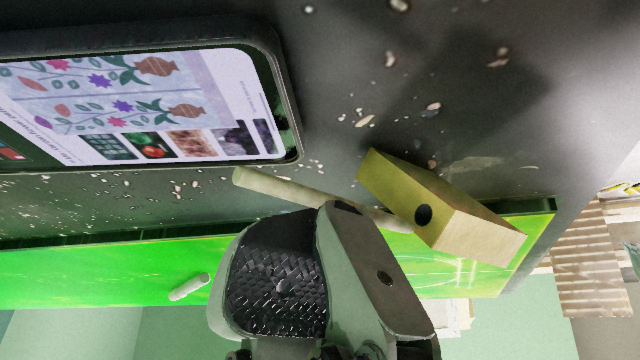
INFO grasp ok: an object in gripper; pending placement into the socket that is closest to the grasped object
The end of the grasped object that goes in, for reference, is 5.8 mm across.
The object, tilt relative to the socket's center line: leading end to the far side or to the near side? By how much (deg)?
0 degrees

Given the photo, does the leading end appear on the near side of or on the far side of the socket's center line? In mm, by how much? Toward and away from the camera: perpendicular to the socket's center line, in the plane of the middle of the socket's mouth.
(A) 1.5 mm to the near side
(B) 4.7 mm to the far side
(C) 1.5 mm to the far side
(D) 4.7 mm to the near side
C

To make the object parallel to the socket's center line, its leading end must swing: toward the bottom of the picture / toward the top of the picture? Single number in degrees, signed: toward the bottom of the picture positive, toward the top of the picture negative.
-1

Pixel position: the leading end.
[412, 228]

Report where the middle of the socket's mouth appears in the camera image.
[423, 215]

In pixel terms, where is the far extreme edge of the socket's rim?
[415, 212]

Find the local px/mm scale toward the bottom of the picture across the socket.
2.7

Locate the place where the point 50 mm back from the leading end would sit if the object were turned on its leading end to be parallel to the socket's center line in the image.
[300, 196]

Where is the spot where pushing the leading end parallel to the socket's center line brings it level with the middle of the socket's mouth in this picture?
[415, 229]
